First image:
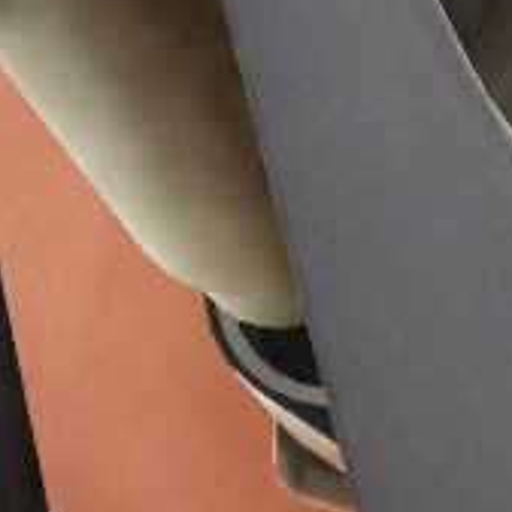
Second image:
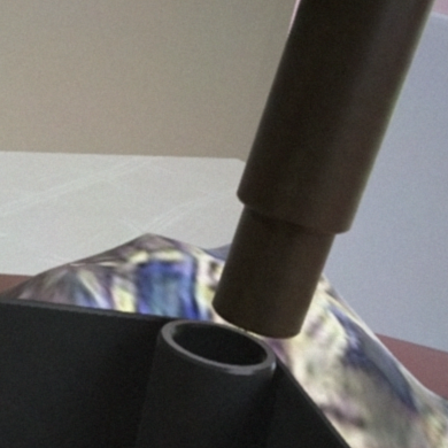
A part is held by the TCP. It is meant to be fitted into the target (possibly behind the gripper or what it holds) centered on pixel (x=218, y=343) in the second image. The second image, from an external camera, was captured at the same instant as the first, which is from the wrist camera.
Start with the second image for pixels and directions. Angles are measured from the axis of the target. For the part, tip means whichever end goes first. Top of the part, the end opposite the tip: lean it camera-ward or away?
Camera-ward
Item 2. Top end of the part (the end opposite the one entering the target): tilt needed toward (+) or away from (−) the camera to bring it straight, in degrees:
2°
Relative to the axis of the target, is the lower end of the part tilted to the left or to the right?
left
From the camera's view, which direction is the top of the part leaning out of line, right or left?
Right
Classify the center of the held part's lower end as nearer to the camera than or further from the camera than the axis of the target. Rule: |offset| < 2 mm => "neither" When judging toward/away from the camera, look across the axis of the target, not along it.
neither
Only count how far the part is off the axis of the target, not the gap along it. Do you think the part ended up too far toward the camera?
No
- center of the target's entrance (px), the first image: [332, 286]
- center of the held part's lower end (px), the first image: [281, 235]
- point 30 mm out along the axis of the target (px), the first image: [301, 192]
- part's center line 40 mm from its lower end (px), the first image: [183, 64]
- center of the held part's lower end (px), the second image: [254, 320]
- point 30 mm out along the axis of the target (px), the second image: [269, 150]
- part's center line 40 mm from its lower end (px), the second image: [346, 55]
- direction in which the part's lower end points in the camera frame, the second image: [-0.24, 0.92, 0.32]
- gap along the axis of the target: 4.7 mm
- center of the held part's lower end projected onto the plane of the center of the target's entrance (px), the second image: [246, 348]
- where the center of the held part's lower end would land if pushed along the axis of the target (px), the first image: [286, 248]
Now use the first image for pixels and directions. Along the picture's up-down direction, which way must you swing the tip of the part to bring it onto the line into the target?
Upward
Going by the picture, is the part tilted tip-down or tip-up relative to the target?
tip-down
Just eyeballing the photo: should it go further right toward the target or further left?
It should go further right.
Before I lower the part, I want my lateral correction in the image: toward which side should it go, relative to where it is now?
The right.
